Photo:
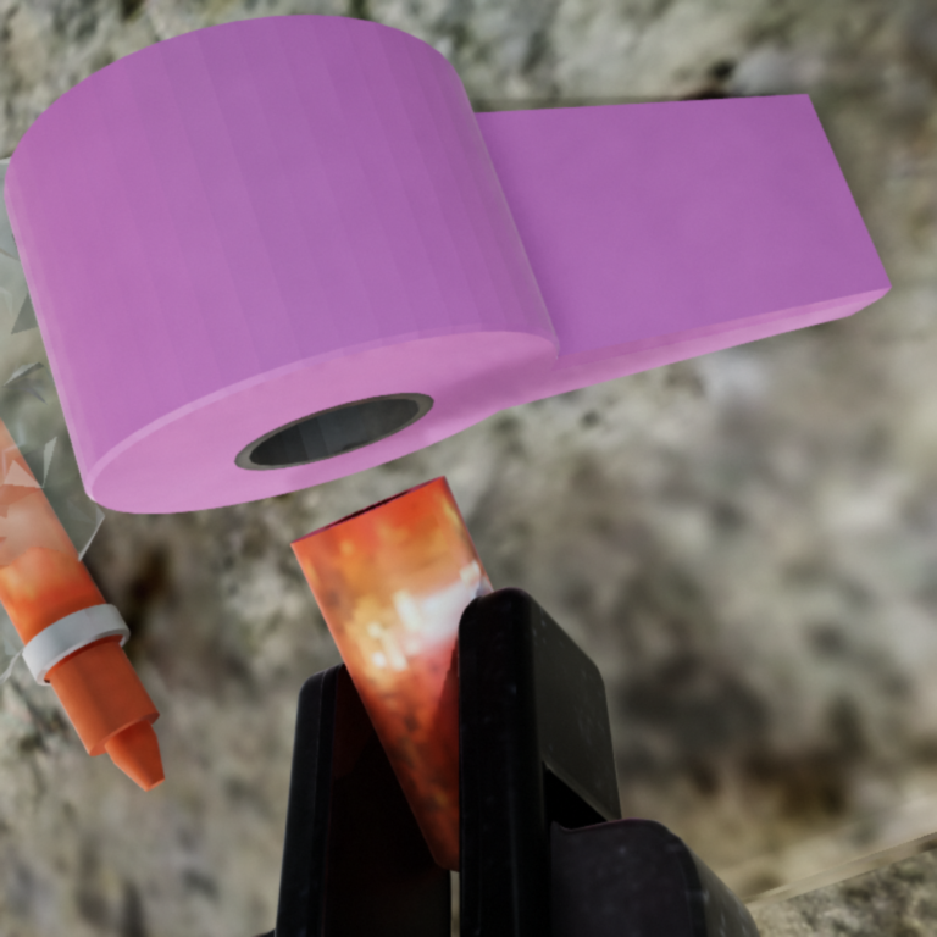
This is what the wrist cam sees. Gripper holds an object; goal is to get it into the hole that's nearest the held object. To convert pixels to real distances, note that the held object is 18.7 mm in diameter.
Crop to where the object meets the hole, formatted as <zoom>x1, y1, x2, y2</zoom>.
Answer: <zoom>10, 220, 590, 800</zoom>
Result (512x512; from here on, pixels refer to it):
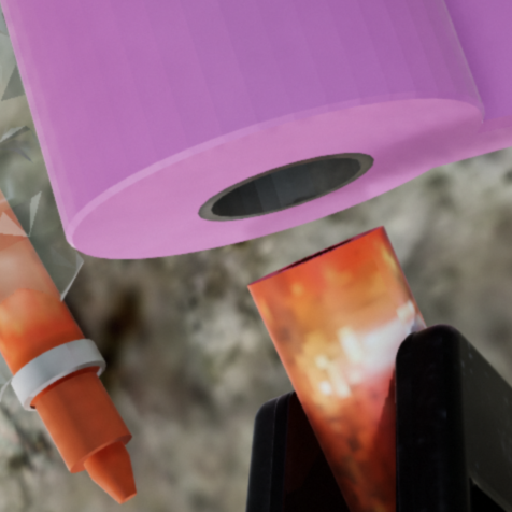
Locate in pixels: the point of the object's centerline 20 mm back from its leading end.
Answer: [379, 397]
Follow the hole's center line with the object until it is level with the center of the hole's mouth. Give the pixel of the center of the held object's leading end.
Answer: [294, 190]
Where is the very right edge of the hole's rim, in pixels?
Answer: [362, 165]
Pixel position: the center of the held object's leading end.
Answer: [316, 255]
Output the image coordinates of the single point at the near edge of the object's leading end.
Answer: [318, 257]
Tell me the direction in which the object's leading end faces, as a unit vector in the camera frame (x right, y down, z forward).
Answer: [-0.40, -0.92, -0.04]
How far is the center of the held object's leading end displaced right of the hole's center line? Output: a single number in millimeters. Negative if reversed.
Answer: 1
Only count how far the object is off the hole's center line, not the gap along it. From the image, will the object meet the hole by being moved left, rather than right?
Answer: Yes
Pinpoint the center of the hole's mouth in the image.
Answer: [287, 188]
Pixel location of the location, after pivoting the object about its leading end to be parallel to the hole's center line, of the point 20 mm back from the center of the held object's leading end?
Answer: [366, 407]
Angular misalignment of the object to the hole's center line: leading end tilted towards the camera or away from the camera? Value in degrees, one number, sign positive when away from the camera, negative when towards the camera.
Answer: -10
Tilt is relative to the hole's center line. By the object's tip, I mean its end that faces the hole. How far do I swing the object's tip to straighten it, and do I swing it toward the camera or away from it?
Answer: 10°, away from the camera
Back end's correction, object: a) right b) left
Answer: b
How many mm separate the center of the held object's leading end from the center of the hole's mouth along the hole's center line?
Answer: 9 mm
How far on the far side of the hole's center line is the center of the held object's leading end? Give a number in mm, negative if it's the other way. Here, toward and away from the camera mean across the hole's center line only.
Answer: 2
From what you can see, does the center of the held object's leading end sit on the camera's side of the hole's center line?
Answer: No
